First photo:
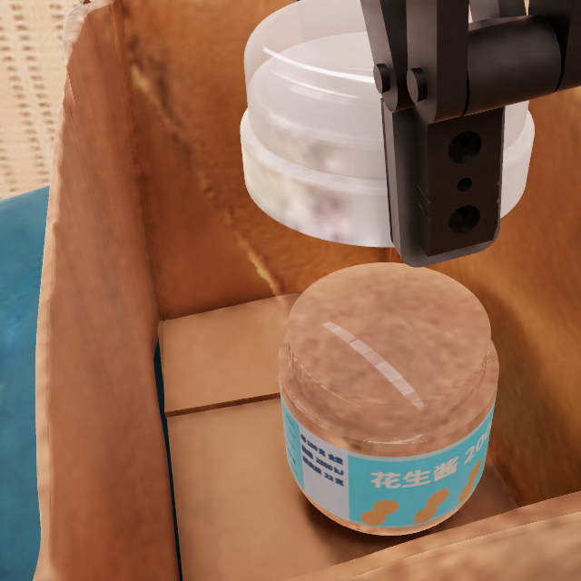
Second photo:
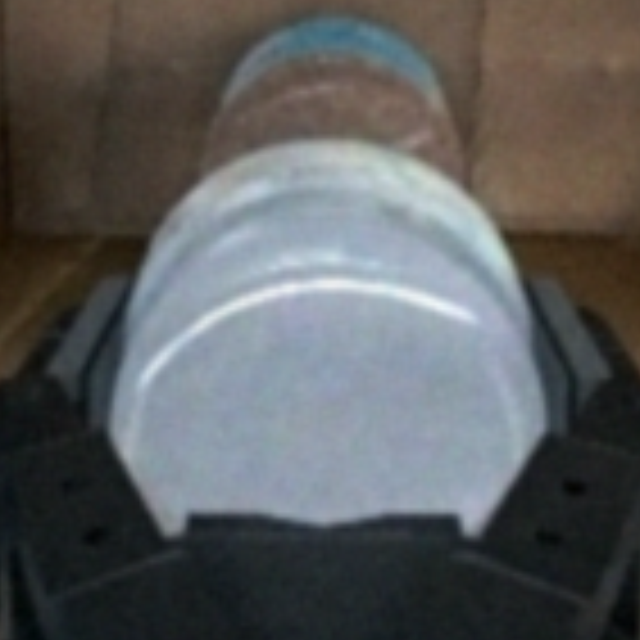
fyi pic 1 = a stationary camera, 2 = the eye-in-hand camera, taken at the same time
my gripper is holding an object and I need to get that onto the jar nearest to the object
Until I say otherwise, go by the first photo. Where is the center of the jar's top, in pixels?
(387, 322)
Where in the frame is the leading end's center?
(382, 168)
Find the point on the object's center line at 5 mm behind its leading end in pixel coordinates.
(383, 151)
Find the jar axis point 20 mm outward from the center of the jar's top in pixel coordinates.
(388, 270)
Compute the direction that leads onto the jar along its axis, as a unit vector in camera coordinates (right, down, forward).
[0.06, 0.78, 0.63]
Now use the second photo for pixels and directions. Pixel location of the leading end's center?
(328, 318)
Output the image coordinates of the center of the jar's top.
(332, 207)
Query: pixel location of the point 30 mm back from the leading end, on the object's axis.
(328, 429)
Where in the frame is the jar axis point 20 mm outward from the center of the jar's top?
(331, 245)
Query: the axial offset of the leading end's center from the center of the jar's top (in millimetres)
54.0 mm
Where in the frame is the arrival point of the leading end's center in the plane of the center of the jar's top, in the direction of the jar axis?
(329, 197)
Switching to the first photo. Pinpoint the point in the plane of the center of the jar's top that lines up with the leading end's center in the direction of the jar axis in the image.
(379, 325)
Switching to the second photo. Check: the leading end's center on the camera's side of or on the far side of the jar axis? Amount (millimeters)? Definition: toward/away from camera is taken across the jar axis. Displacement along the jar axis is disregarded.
camera's side, 2.5 mm
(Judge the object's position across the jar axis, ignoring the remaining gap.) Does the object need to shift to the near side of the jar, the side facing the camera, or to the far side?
far
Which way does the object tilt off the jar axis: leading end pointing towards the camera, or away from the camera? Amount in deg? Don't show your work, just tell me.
towards, 1°
